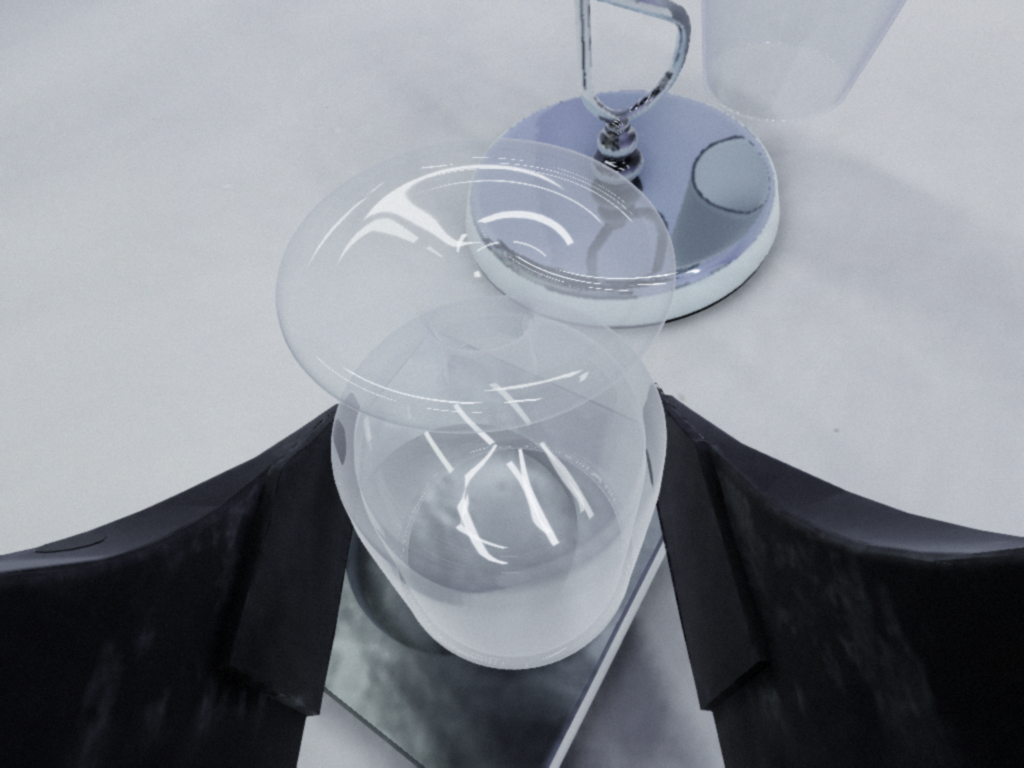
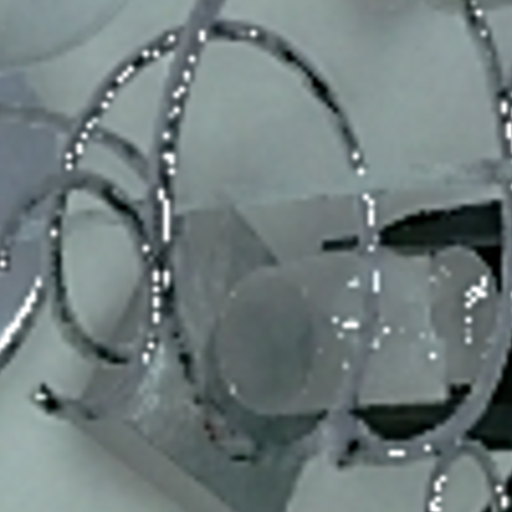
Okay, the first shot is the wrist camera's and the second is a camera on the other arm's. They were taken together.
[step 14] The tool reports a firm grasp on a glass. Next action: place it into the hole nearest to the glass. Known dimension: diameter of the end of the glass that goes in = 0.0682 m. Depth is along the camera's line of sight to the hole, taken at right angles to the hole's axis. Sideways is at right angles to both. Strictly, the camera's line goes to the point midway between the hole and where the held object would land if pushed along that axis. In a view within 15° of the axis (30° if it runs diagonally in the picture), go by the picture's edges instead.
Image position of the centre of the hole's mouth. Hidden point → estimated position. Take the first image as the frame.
(459, 527)
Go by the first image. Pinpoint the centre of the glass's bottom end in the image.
(514, 543)
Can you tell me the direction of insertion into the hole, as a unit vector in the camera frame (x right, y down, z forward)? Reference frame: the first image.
[0.13, 0.53, 0.84]
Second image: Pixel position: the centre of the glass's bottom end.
(270, 341)
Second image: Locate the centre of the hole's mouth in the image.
(251, 380)
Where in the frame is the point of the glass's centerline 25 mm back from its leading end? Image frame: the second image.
(308, 335)
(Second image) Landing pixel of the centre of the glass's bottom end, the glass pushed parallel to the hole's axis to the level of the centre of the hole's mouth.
(263, 341)
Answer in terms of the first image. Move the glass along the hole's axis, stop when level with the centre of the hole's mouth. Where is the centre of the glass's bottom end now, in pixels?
(516, 547)
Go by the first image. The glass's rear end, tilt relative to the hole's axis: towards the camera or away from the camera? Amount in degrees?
1° away
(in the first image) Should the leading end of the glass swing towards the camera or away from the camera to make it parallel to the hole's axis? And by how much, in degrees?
1° away
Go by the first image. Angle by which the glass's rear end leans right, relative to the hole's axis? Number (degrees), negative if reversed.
5
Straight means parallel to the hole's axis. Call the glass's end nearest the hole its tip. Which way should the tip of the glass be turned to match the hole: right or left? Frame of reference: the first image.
Right
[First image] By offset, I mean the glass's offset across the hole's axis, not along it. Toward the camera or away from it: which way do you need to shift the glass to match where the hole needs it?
Away
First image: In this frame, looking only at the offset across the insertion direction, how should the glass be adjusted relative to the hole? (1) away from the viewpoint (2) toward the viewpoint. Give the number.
1
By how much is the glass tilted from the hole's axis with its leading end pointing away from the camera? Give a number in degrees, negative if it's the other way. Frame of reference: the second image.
3
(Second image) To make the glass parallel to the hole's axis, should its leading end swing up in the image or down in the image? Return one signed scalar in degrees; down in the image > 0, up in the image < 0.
-4
